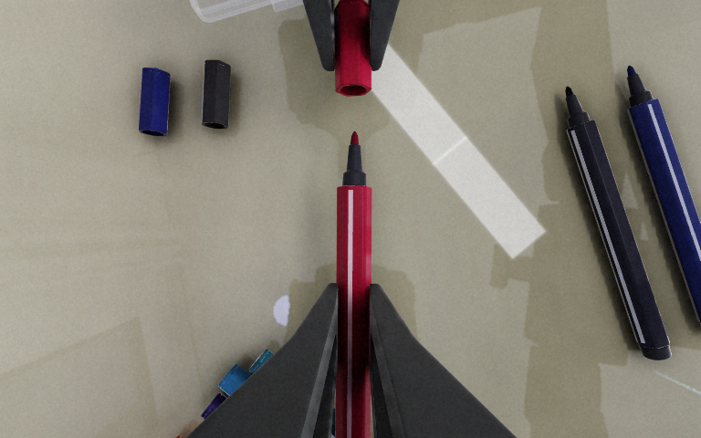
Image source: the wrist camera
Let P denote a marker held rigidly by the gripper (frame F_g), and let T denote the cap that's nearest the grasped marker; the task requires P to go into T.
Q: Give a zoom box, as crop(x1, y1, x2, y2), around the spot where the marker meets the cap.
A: crop(280, 80, 460, 260)
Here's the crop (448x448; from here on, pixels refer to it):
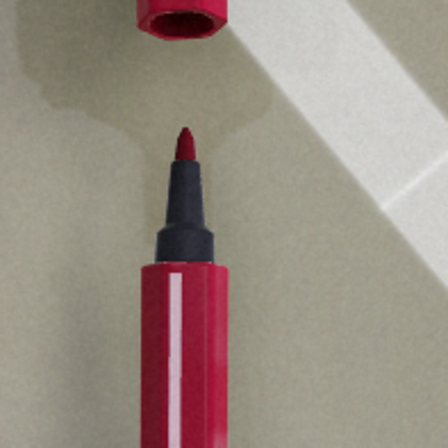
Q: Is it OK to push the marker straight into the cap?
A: Yes. It's lined up and straight, so guide it straight in.
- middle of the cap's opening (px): (182, 25)
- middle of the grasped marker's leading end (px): (185, 126)
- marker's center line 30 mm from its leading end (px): (184, 365)
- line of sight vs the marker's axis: 75°
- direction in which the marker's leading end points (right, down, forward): [0.01, -1.00, 0.01]
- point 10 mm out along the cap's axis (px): (183, 104)
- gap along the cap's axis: 12.9 mm
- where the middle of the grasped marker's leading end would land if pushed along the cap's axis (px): (184, 24)
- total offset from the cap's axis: 0.5 mm
